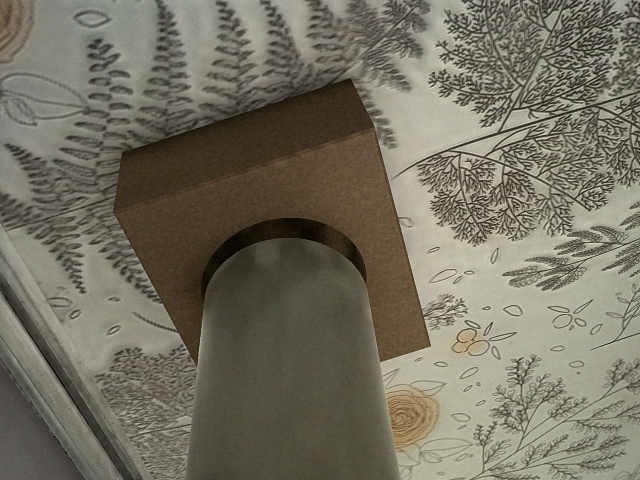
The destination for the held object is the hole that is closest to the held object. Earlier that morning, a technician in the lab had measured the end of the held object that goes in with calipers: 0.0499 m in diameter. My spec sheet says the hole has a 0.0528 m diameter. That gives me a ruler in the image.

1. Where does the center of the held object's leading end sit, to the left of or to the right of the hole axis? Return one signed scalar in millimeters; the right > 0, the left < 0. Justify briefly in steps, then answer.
Leading end at (286, 301), hole at (284, 288)
Gap along the axis ≈ 7.5 mm
Pushed straight in, it lands at (284, 286)
Its miss has a component of 0.6 px to the left
Scale that way ≈ 3.16 px/mm
Offset = 0.6 / 3.16 = 0.2 mm
Answer: -0.2
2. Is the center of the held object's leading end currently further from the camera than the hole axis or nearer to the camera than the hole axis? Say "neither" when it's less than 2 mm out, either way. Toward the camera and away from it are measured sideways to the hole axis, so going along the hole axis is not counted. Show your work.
Leading end at (286, 301), hole at (284, 288)
Gap along the axis ≈ 7.5 mm
Pushed straight in, it lands at (284, 286)
Its miss has a component of 1.4 px nearer to the camera
Scale that way ≈ 2.48 px/mm
Offset = 1.4 / 2.48 = 0.6 mm
Answer: neither
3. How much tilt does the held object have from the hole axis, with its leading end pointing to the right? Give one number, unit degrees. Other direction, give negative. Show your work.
Leading end at (286, 301)
50 mm back along its center line: (291, 429)
If it were straight, that would be at (309, 425)
The difference has a component of 18.6 px to the left
At about 3.97 px/mm, that's 18.6 / 3.97 = 4.7 mm
Its tail end leans asin(4.7 / 50) = 5° that way, so its leading end points to the right
Answer: 5
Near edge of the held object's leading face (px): (274, 236)
